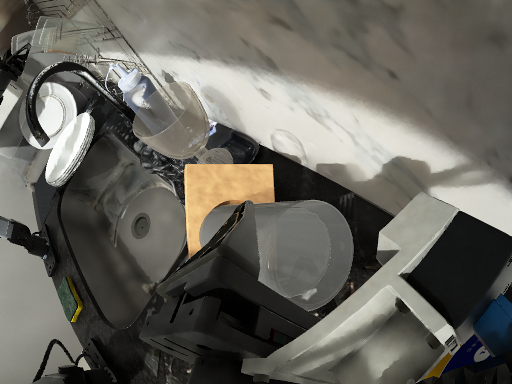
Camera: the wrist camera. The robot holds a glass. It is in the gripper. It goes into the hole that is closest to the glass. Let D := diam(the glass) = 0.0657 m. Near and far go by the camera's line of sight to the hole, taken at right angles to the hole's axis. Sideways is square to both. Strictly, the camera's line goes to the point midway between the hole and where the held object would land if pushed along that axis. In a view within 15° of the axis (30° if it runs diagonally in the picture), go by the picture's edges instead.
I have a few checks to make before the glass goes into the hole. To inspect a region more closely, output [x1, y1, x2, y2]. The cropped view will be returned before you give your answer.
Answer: [130, 150, 330, 350]
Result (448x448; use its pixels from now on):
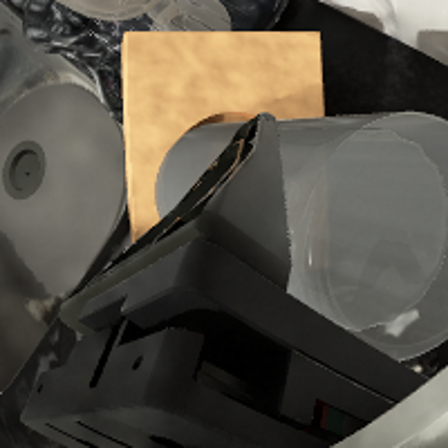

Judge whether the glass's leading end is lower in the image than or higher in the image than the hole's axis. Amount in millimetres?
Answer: 5.8 mm lower

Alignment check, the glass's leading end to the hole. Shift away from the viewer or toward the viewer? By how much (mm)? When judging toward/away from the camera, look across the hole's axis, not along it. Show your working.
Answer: Leading end at x=221, y=191, hole at x=235, y=184
Gap along the axis ≈ 4.6 mm
Pushed straight in, it lands at x=219, y=190
Its miss has a component of 11.7 px toward the viewer
Scale that way ≈ 1.98 px/mm
Offset = 11.7 / 1.98 = 5.9 mm
=> 5.9 mm away

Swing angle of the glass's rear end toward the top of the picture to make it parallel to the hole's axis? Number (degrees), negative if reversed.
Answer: -4

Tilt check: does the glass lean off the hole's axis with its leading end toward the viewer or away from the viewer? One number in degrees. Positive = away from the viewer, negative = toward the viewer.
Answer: -4

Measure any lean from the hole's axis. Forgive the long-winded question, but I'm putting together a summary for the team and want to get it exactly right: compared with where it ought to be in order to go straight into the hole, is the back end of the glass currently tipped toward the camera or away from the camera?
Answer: Away

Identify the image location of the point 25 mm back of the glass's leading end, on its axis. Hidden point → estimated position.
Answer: x=240, y=196

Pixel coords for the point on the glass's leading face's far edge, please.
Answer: x=277, y=218

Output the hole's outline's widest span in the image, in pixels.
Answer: 144

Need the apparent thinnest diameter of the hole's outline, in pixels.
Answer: 139

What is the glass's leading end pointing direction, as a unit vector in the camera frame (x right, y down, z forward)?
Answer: [-0.43, 0.08, 0.90]

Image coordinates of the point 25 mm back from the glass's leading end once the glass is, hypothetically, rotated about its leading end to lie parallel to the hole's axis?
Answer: x=234, y=198
